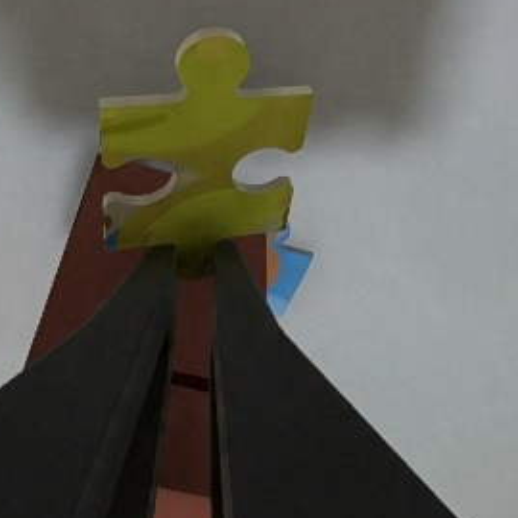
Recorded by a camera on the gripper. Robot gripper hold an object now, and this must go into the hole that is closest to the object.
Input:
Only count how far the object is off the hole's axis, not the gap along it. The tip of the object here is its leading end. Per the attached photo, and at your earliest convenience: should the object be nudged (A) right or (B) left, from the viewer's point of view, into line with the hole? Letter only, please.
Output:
A
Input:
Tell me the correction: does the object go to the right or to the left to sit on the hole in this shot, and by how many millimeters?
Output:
To the right, 1.5 millimeters
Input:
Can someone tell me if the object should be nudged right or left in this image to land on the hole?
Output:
It should be nudged right.
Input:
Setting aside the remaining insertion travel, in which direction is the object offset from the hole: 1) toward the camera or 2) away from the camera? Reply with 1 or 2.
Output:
1
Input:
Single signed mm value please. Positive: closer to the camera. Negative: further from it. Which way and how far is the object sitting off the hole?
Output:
4.2
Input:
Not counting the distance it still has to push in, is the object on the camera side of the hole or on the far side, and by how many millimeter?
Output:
On the camera side, 4.2 mm.
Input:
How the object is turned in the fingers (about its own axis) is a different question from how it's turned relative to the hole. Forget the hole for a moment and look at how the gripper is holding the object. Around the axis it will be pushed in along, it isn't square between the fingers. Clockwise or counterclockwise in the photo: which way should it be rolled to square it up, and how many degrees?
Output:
clockwise, 13 degrees
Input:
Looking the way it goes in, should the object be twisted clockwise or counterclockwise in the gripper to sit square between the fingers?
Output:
It should be twisted clockwise in the gripper.
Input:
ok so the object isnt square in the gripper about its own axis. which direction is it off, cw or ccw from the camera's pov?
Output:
ccw
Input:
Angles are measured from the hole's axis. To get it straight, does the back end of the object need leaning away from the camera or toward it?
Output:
Away from the camera
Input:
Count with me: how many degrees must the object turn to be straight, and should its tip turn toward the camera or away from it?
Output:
9 degrees, toward the camera.
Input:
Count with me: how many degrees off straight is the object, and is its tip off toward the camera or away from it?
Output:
9 degrees, away from the camera.
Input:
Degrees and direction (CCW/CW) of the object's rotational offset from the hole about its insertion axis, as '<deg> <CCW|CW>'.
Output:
16 CCW
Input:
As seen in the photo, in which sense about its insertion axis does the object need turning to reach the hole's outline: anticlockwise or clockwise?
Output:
clockwise
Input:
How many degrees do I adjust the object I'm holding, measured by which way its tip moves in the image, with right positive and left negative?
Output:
-11°
